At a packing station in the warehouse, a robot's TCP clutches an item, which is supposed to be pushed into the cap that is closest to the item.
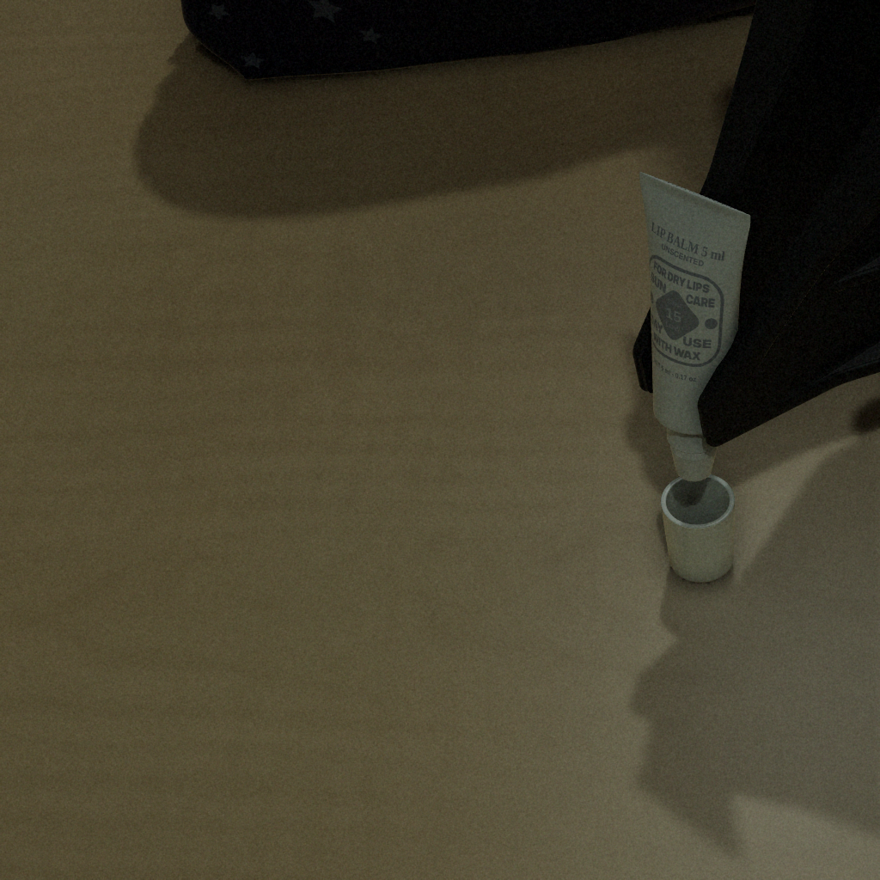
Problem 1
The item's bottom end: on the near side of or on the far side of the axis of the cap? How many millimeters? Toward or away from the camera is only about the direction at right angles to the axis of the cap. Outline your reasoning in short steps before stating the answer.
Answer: Bottom at (693, 472), cap at (697, 500)
Gap along the axis ≈ 14.7 mm
Pushed straight in, it lands at (697, 520)
Its miss has a component of 20.4 px to the near side
Scale that way ≈ 3.73 px/mm
Offset = 20.4 / 3.73 = 5.5 mm
Answer: 5.5 mm to the near side
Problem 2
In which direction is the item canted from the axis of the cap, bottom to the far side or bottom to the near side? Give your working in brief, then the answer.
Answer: If it were straight, the item would be seen about 42° from end-on
It's seen about 50° from end-on
Its top leans 50 - 42 = 8° to the far side, so its bottom points to the near side
Answer: Near side
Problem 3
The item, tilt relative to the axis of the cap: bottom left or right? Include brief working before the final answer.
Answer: Bottom at (693, 472)
50 mm back along its center line: (694, 259)
If it were straight, that would be at (679, 285)
The difference has a component of 17.4 px right
At about 5.63 px/mm, that's 17.4 / 5.63 = 3.1 mm
Its top leans asin(3.1 / 50) = 4° that way, so its bottom points left
Answer: Left
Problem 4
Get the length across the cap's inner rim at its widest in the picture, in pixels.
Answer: 63
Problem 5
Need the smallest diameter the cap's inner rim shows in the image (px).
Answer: 47
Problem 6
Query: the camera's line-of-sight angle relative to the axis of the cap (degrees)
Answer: 41
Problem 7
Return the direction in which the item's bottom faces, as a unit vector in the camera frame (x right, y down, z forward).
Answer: [0.08, 0.78, 0.62]
